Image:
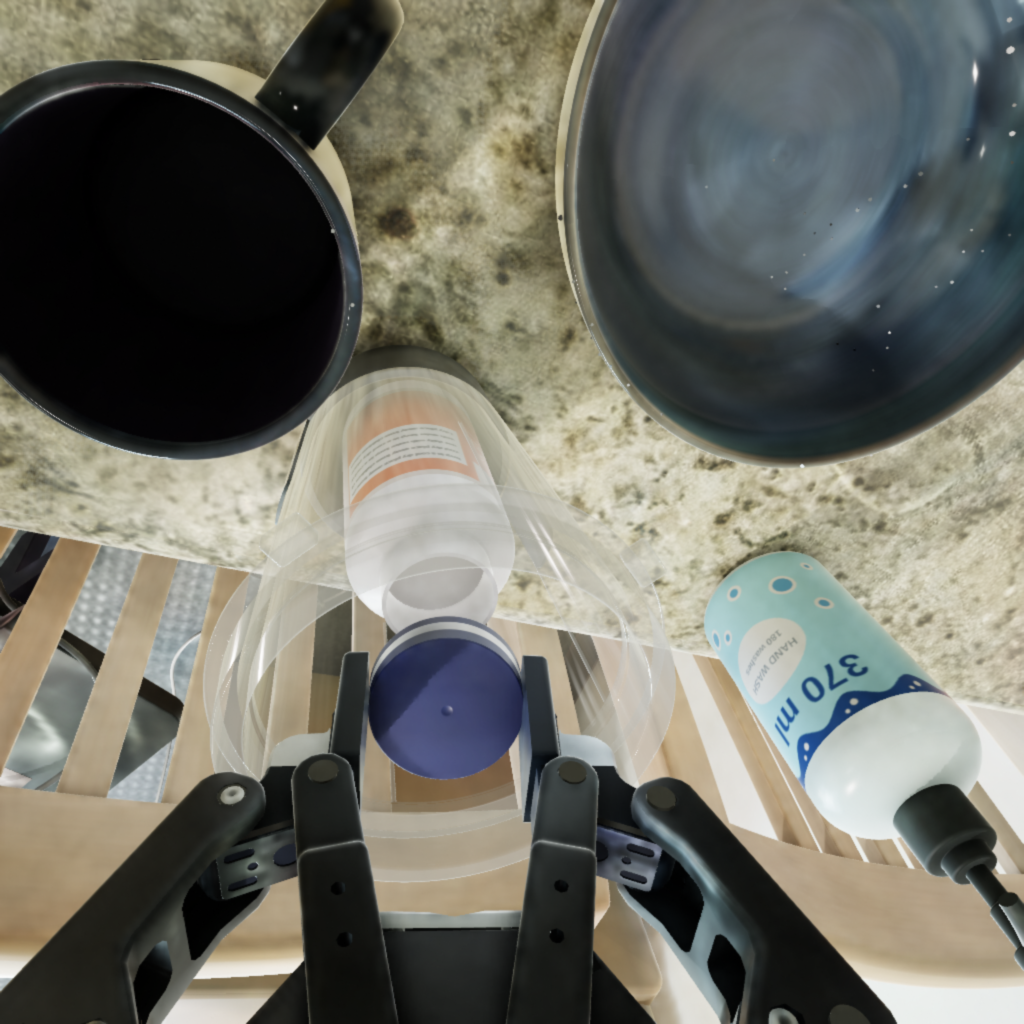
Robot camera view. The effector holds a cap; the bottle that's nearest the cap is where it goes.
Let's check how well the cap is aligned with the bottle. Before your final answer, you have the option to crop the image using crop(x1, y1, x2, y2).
crop(310, 530, 620, 840)
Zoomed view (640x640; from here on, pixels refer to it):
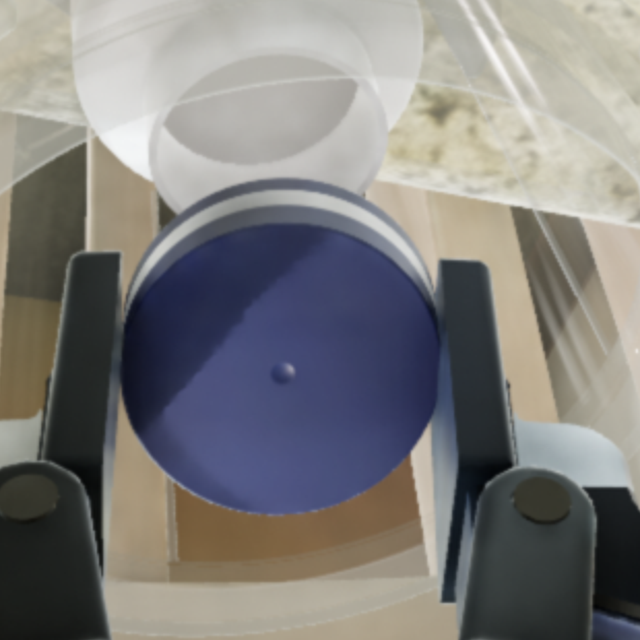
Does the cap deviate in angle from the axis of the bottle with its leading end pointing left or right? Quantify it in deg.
Right, 4°
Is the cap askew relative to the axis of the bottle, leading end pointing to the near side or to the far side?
Far side
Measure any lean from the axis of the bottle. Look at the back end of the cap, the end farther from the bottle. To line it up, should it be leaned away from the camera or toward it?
Away
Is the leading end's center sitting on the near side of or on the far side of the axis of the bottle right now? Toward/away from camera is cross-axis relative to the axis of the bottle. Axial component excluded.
Far side
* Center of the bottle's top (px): (270, 147)
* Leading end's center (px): (281, 322)
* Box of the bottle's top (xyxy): [147, 46, 387, 240]
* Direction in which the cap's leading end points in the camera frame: [-0.10, -0.23, 0.97]
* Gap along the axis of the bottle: 14.9 mm
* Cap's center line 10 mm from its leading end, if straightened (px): (291, 379)
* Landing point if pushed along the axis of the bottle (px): (267, 246)
